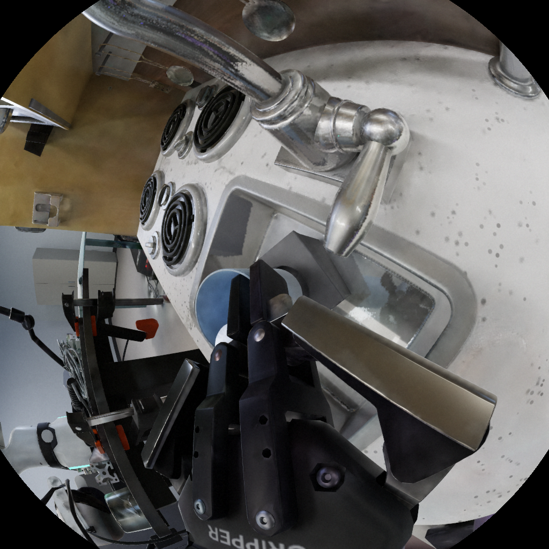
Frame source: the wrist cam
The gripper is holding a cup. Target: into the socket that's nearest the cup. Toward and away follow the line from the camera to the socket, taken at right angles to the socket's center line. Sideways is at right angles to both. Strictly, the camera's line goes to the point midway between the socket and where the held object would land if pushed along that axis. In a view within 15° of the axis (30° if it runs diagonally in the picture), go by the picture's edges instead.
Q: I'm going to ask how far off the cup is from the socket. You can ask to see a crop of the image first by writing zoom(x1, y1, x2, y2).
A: zoom(230, 230, 330, 330)
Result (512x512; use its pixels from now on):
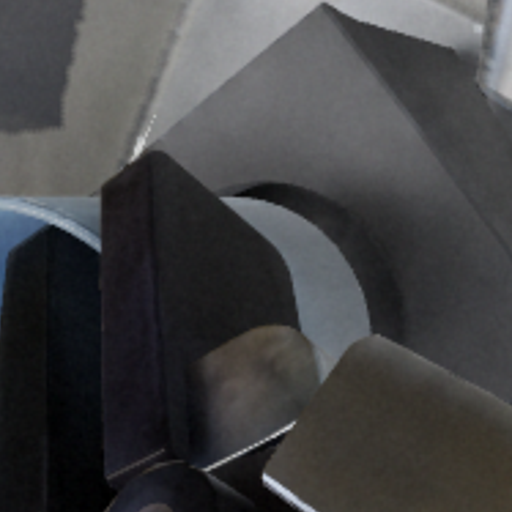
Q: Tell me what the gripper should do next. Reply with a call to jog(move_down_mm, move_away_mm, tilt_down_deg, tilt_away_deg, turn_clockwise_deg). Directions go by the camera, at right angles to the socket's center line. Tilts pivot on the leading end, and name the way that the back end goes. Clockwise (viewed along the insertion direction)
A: jog(0.0, 0.8, 0, -4, 0)
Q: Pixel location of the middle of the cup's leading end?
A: (240, 334)
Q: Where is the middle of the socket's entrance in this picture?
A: (263, 324)
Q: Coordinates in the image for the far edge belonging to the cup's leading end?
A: (131, 380)
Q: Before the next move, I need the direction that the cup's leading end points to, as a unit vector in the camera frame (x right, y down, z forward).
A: [0.40, -0.08, 0.92]
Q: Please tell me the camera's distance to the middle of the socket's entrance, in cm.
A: 18.7 cm
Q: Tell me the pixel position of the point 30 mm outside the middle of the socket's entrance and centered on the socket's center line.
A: (198, 352)
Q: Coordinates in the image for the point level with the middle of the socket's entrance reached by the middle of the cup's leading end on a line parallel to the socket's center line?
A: (267, 322)
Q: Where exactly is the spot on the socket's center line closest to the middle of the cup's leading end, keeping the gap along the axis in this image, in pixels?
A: (236, 336)
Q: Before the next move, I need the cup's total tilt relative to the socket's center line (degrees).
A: 4
